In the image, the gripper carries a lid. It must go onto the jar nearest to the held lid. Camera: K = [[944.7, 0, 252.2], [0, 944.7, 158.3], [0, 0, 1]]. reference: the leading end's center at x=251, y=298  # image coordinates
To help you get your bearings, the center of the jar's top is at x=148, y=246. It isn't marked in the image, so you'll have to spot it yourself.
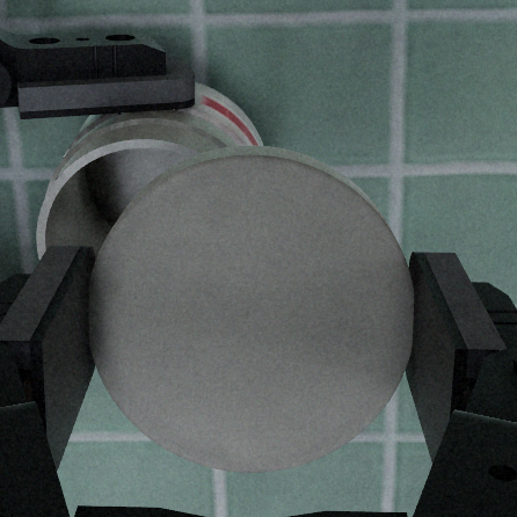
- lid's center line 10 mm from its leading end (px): x=250, y=316
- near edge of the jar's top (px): x=165, y=139
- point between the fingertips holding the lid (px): x=250, y=312
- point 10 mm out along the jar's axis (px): x=142, y=267
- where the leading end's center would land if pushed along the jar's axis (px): x=255, y=228
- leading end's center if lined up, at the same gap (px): x=126, y=317

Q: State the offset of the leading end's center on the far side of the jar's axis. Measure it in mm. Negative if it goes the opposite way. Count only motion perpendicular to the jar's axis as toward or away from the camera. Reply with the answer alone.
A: -7.9

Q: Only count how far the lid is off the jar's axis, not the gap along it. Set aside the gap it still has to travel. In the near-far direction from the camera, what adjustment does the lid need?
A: Move it farther from the camera.

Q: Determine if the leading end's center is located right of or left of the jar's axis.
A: right

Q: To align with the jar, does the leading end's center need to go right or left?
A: left

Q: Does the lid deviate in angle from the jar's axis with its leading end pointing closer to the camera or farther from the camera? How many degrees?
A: 10.6° farther

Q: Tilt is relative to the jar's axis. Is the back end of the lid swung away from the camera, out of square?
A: No
